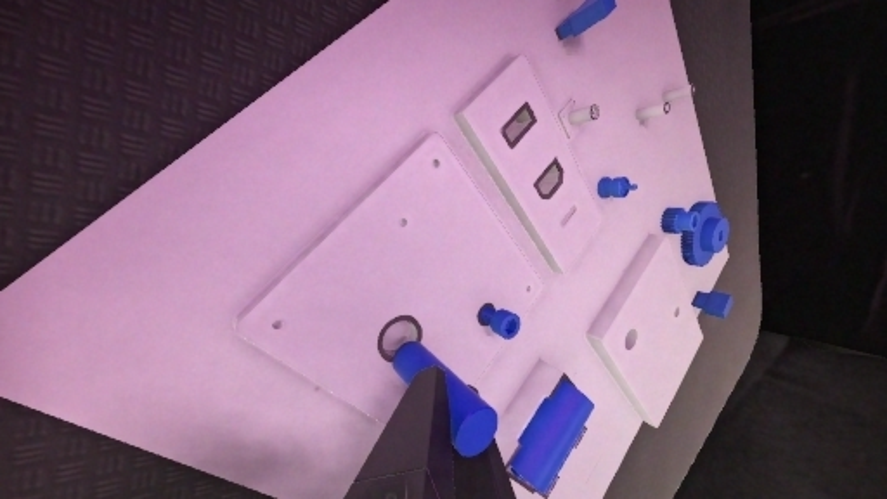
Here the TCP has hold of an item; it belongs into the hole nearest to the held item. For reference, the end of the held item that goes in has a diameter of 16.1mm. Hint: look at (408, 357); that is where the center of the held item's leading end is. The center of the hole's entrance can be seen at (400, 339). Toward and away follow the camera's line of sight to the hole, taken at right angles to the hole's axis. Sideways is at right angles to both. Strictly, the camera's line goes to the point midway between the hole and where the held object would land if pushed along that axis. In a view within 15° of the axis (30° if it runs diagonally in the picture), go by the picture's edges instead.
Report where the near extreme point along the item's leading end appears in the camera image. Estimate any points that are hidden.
(398, 347)
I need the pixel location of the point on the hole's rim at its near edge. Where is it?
(389, 327)
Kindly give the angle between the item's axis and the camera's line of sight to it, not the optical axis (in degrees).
38
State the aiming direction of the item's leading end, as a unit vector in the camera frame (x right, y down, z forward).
[-0.52, -0.16, 0.84]
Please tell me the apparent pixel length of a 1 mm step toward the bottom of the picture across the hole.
2.3
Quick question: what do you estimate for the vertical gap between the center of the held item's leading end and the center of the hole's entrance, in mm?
6.2
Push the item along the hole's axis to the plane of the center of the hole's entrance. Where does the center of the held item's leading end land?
(403, 351)
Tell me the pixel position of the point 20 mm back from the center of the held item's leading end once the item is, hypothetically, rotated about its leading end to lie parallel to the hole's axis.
(430, 380)
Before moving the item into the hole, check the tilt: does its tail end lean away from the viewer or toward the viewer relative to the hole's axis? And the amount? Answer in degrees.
1° away
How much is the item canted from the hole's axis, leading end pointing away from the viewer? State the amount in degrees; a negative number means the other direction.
-1
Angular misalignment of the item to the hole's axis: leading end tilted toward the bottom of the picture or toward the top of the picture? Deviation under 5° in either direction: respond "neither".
neither
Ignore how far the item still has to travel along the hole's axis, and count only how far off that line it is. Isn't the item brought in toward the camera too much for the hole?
No
